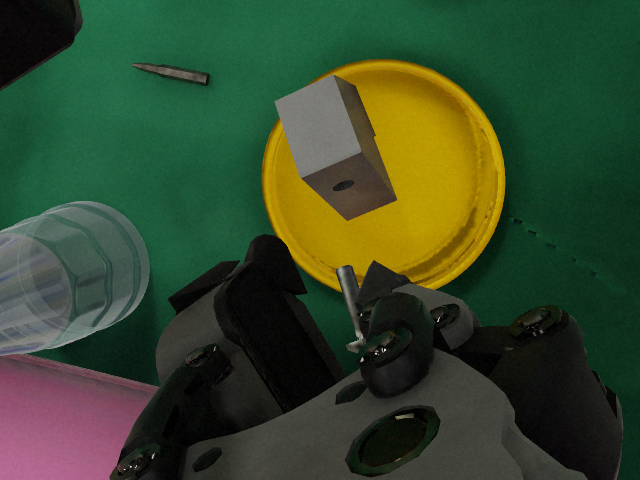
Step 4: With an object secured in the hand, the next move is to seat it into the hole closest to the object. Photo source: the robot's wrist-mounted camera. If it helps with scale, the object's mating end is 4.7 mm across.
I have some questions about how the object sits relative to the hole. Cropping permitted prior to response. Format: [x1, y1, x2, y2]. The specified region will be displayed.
[230, 150, 420, 340]
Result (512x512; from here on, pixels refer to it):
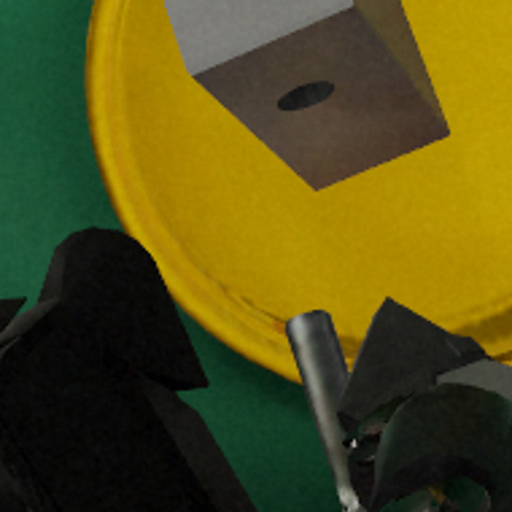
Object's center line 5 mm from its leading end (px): (320, 363)
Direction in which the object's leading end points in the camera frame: [-0.31, -0.93, 0.19]
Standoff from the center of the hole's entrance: 0.0231 m
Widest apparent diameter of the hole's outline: 61 px
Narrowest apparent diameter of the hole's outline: 23 px

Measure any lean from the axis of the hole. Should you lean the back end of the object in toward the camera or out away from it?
toward

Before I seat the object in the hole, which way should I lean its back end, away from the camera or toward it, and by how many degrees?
Toward the camera, by 7 degrees.
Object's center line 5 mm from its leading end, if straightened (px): (320, 361)

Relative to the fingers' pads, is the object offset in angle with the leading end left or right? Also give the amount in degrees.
7 deg right

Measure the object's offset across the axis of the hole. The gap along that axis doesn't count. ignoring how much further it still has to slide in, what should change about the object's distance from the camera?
make it farther
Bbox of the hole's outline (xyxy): [277, 81, 334, 110]
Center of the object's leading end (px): (305, 315)
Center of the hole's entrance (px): (306, 96)
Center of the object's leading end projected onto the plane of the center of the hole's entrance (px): (235, 111)
